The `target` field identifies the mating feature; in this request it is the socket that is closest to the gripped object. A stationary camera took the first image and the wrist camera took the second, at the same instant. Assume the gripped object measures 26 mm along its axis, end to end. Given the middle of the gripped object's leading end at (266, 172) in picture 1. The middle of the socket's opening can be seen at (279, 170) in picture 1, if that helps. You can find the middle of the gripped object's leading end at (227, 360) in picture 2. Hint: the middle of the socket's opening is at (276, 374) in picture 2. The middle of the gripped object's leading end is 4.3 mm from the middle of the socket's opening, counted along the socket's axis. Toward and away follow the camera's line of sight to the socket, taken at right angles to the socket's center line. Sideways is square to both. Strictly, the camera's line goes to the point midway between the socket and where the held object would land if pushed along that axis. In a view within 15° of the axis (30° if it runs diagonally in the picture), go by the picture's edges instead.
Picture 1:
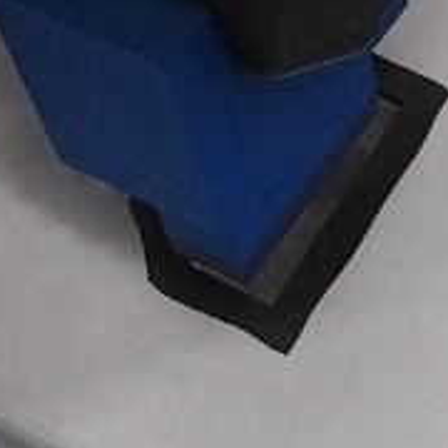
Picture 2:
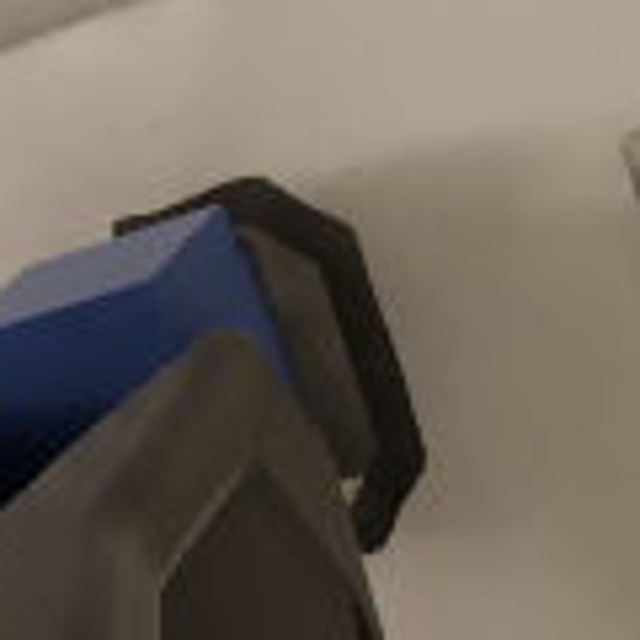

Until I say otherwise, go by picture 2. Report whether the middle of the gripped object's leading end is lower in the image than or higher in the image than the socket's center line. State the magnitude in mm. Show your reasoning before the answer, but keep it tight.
Leading end at (227, 360), socket at (276, 374)
Gap along the axis ≈ 4.3 mm
Pushed straight in, it lands at (255, 344)
Its miss has a component of 37.3 px toward the top of the picture
Scale that way ≈ 16.68 px/mm
Offset = 37.3 / 16.68 = 2.2 mm
Final answer: 2.2 mm higher
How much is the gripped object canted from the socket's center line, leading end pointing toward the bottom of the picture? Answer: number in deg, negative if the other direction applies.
-8
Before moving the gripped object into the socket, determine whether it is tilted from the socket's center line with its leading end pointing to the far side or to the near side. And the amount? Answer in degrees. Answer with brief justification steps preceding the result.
Leading end at (227, 360)
10 mm back along its center line: (187, 413)
If it were straight, that would be at (156, 401)
The difference has a component of 19.2 px to the near side
At about 15.88 px/mm, that's 19.2 / 15.88 = 1.2 mm
Its tail end leans asin(1.2 / 10) = 7° that way, so its leading end points to the far side
Final answer: 7 degrees to the far side
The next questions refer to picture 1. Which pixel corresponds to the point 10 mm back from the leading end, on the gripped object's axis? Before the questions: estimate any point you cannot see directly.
(241, 81)
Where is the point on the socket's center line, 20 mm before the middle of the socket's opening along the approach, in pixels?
(251, 26)
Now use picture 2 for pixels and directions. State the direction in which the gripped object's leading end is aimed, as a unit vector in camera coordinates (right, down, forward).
[0.24, -0.11, 0.97]
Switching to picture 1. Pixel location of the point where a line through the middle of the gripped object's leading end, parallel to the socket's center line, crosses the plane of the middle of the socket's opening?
(272, 198)
